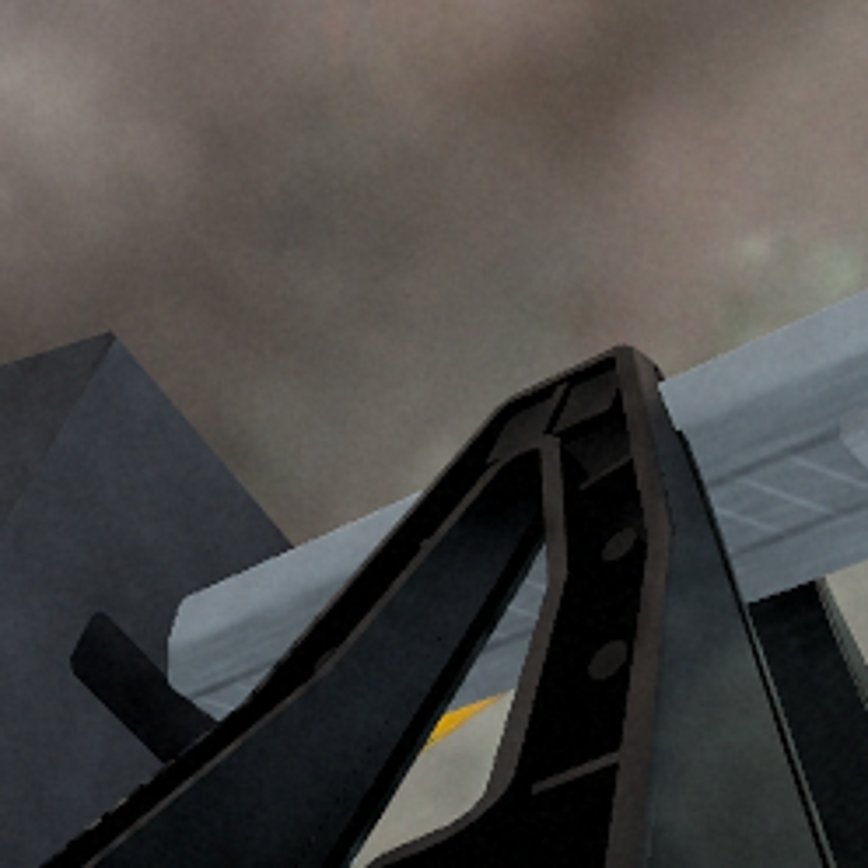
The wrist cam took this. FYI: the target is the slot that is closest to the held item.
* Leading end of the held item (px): [218, 695]
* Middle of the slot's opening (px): [152, 707]
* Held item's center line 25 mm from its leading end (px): [414, 616]
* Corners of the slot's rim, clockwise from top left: [97, 604], [231, 744], [204, 805], [65, 665]
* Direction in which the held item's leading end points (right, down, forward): [-0.77, 0.34, 0.53]
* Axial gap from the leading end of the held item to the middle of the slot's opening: 9.2 mm
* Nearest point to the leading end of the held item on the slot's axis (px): [222, 695]
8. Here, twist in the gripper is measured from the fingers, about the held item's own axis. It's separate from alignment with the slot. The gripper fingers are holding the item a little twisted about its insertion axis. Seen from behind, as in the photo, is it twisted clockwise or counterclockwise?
Counterclockwise
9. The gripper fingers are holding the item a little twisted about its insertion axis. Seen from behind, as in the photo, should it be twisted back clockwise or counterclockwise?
Clockwise
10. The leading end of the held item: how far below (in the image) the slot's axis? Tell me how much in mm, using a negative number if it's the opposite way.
-0.1
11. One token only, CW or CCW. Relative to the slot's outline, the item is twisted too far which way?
CCW
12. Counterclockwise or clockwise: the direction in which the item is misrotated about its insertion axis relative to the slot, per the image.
counterclockwise
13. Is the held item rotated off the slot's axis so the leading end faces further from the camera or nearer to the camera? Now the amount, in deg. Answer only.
2.1 degrees further
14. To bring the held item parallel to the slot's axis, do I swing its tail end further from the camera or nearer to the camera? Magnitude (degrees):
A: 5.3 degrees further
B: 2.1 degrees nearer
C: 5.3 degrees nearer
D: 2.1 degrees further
D
